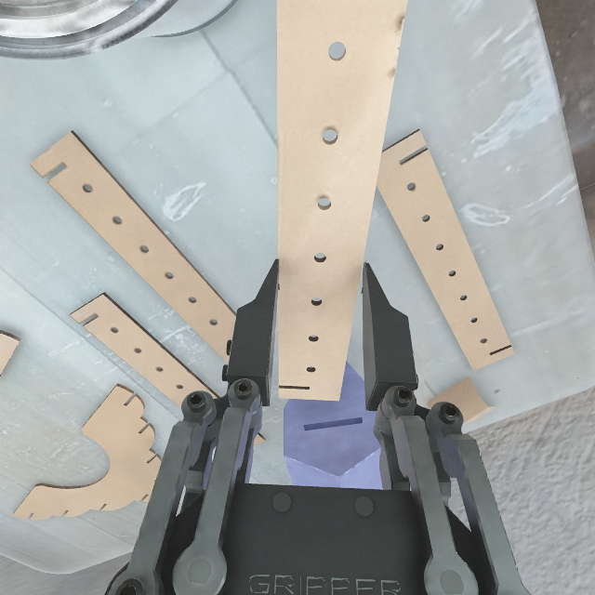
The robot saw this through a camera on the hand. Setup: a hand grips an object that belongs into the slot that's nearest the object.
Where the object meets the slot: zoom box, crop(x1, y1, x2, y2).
crop(190, 180, 470, 460)
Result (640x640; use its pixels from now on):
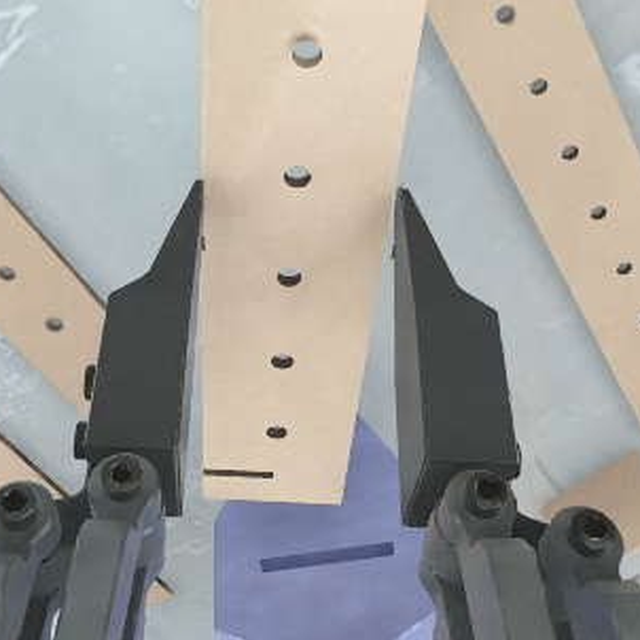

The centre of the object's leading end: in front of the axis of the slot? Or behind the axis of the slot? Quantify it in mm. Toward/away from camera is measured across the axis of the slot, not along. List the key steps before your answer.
Leading end at (272, 496), slot at (326, 557)
Gap along the axis ≈ 25.0 mm
Pushed straight in, it lands at (287, 558)
Its miss has a component of 7.0 px away from the viewer
Scale that way ≈ 3.13 px/mm
Offset = 7.0 / 3.13 = 2.2 mm
=> 2.2 mm behind

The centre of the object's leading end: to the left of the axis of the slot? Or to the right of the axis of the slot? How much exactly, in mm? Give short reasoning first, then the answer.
Leading end at (272, 496), slot at (326, 557)
Gap along the axis ≈ 25.0 mm
Pushed straight in, it lands at (287, 558)
Its miss has a component of 38.6 px to the left
Scale that way ≈ 3.78 px/mm
Offset = 38.6 / 3.78 = 10.2 mm
=> 10.2 mm left

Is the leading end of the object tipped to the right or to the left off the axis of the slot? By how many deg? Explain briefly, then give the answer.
Leading end at (272, 496)
50 mm back along its center line: (283, 362)
If it were straight, that would be at (235, 344)
The difference has a component of 42.2 px to the right
At about 4.6 px/mm, that's 42.2 / 4.6 = 9.2 mm
Its tail end leans asin(9.2 / 50) = 11° that way, so its leading end points to the left
=> 11° left

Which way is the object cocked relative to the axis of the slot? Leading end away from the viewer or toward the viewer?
Away

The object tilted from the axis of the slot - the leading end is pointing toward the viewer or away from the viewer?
Away

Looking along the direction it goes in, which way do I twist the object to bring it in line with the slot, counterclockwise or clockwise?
Twist it 4° counterclockwise.

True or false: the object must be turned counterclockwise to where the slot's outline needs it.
True

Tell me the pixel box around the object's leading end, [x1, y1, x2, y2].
[203, 487, 340, 504]

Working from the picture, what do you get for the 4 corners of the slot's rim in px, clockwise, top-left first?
(259, 559), (392, 541), (395, 555), (259, 573)

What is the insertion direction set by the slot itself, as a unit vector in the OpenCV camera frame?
[0.18, 0.80, 0.57]

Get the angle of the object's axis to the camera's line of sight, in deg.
34
